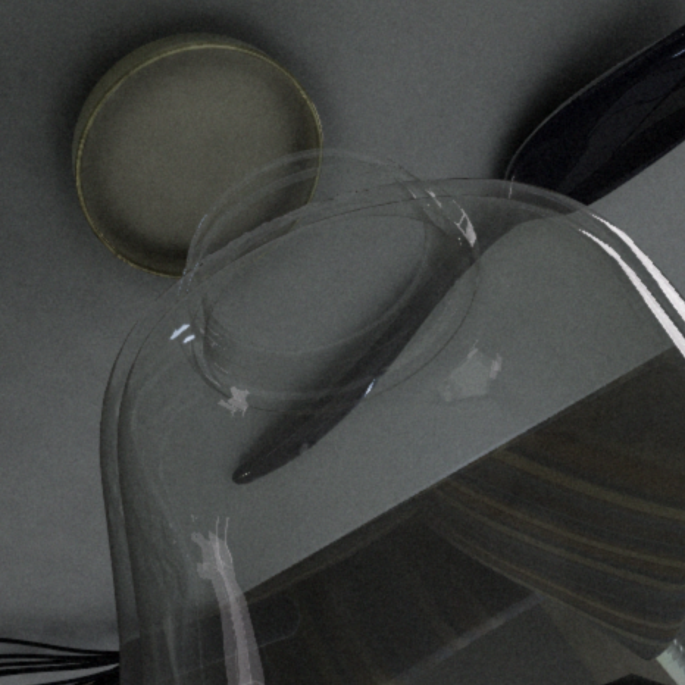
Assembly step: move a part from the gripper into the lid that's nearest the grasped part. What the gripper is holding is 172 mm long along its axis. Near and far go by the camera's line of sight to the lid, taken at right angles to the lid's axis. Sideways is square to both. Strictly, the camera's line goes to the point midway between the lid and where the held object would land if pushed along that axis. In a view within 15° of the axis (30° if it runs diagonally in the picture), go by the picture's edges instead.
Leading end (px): (314, 264)
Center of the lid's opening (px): (210, 176)
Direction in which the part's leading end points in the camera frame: [-0.20, -0.61, 0.77]
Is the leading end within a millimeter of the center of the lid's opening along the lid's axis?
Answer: No
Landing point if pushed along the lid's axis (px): (261, 195)
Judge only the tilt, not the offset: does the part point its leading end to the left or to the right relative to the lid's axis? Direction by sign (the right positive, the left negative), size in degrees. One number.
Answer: 10
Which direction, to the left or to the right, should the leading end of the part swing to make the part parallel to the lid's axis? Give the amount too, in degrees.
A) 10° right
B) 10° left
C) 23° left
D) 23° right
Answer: B
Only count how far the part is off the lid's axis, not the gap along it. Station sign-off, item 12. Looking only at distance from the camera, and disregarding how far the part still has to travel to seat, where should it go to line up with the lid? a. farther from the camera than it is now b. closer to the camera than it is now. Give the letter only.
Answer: b
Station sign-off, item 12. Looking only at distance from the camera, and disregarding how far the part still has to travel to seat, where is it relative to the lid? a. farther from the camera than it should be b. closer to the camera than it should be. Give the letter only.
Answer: a
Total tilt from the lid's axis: 11°
